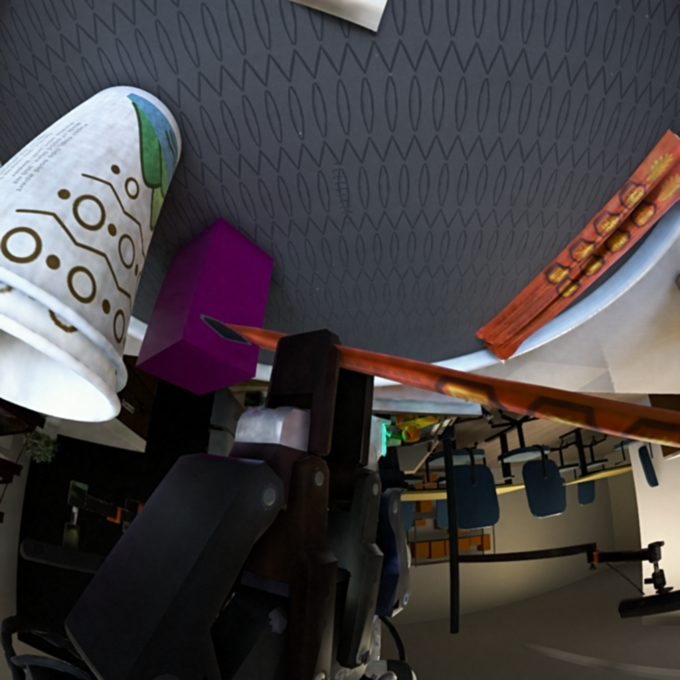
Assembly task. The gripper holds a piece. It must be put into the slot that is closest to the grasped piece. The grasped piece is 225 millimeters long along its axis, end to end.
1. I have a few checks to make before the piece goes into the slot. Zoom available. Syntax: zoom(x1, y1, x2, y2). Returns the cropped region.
zoom(120, 100, 430, 410)
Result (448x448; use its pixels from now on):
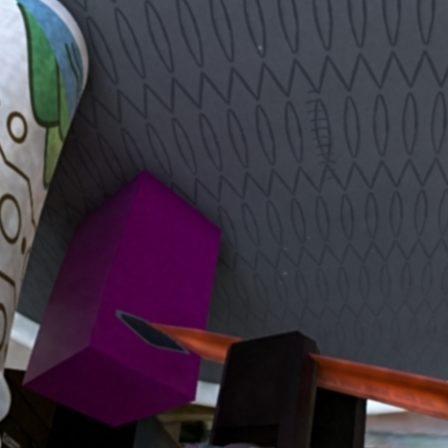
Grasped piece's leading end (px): x=177, y=341
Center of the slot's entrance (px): x=153, y=335
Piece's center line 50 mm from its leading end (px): x=304, y=371
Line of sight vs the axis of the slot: 43.1 deg
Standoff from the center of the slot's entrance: 16 mm
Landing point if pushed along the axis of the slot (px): x=145, y=355
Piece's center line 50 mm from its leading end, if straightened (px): x=310, y=282
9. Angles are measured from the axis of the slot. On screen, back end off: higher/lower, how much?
Lower, 21.7°
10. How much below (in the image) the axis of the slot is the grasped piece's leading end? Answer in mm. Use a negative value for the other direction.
+5
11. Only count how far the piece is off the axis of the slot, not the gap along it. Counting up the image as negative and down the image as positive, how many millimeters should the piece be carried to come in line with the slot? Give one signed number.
-5 mm
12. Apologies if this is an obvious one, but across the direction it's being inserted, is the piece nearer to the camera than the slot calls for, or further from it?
nearer
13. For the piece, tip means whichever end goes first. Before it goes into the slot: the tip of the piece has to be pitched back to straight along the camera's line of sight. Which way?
Toward the lens
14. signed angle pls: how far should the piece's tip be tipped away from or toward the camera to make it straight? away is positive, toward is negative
-14.1°
